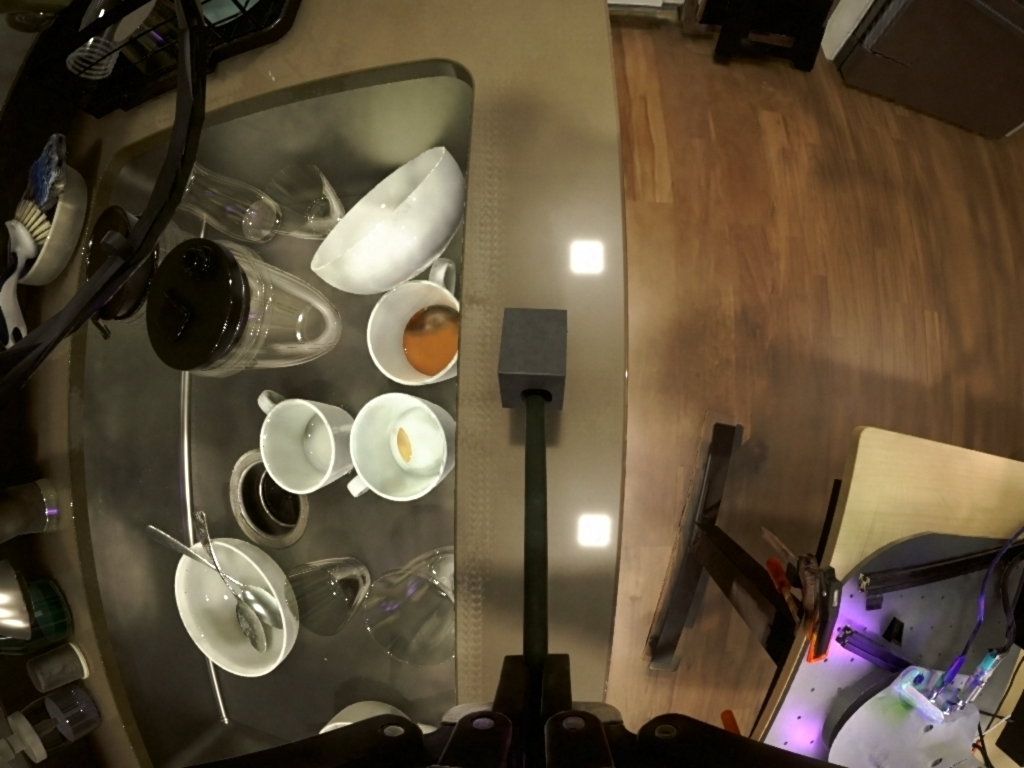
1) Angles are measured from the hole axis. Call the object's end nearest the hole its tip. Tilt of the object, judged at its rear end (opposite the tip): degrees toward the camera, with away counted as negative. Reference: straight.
11.8°
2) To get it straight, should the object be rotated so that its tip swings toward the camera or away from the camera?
Toward the camera
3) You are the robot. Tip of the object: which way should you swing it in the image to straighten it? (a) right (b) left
a
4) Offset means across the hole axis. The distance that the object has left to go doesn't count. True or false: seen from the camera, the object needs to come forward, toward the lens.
False
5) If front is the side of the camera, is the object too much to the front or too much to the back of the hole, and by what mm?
Too much to the front, 3.0 mm.
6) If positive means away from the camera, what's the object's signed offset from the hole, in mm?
-3.0 mm
